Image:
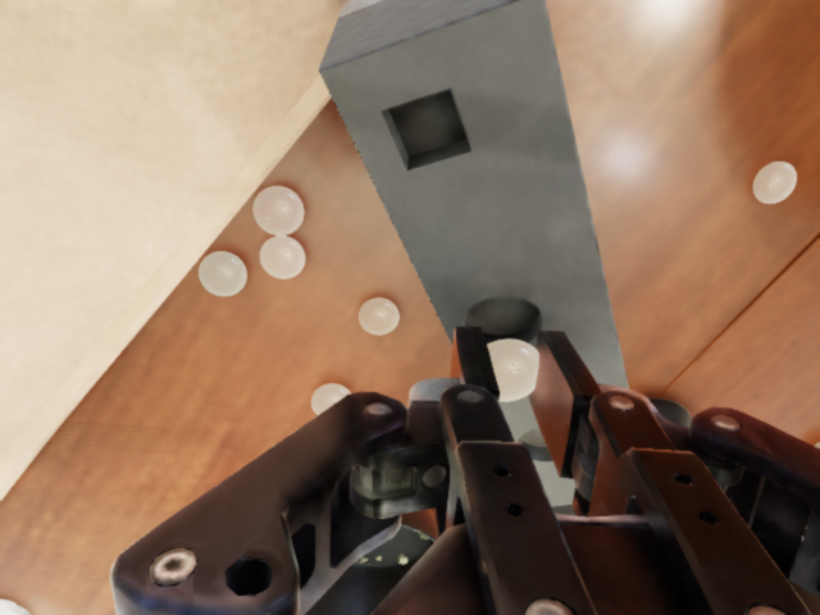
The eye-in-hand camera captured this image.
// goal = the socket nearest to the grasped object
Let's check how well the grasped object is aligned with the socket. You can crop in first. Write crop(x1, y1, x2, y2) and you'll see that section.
crop(410, 280, 570, 440)
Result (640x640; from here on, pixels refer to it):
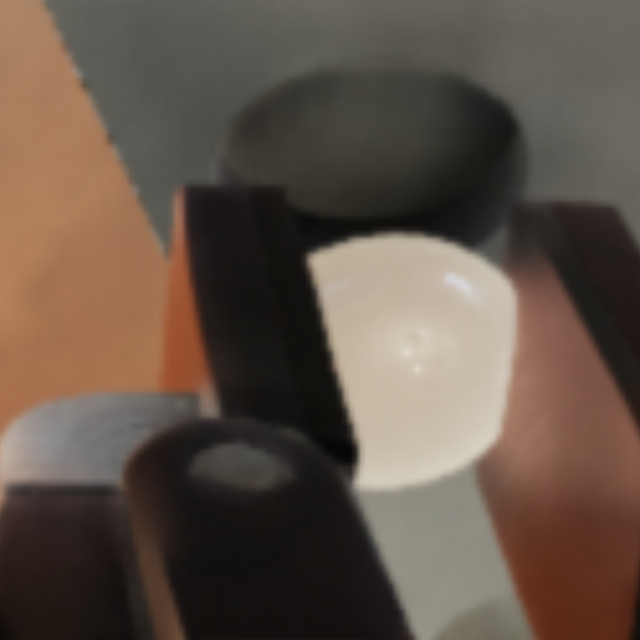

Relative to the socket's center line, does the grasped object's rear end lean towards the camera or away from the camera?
Towards

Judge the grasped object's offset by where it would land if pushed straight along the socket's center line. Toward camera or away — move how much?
1.7 mm toward the camera.

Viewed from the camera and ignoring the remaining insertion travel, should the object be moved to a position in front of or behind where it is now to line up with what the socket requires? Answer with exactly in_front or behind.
in_front

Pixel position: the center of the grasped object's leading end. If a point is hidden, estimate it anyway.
[377, 319]

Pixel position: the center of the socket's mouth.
[369, 174]

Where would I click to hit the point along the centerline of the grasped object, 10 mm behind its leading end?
[397, 426]

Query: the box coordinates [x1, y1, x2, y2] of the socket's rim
[211, 62, 530, 278]

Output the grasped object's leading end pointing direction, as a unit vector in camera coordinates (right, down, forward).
[-0.01, -0.62, 0.79]

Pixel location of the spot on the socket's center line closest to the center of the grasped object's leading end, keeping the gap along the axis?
[377, 303]
